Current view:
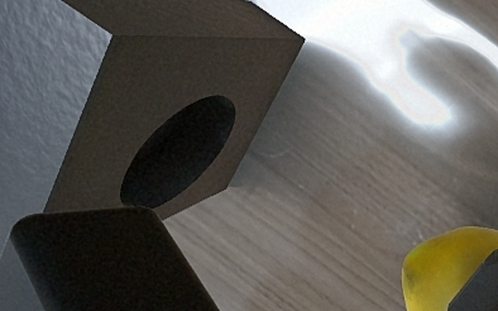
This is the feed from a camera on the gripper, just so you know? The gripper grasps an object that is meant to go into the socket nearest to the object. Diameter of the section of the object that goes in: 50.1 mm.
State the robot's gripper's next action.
Tilt the object's rear end 5° toward the bottom of the picture and 9° to the near side, pivoting on its leading end. Shift the object 13.0 mm toward the bottom of the picture and 5.0 mm to the far side. Then slide it straight in.

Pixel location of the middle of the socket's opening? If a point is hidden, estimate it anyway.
(184, 153)

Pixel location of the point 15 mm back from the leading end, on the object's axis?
(438, 276)

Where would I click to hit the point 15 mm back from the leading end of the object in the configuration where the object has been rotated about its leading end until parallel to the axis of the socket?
(438, 279)

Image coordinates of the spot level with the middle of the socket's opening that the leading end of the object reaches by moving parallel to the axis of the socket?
(203, 122)

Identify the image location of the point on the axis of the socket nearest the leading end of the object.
(385, 287)
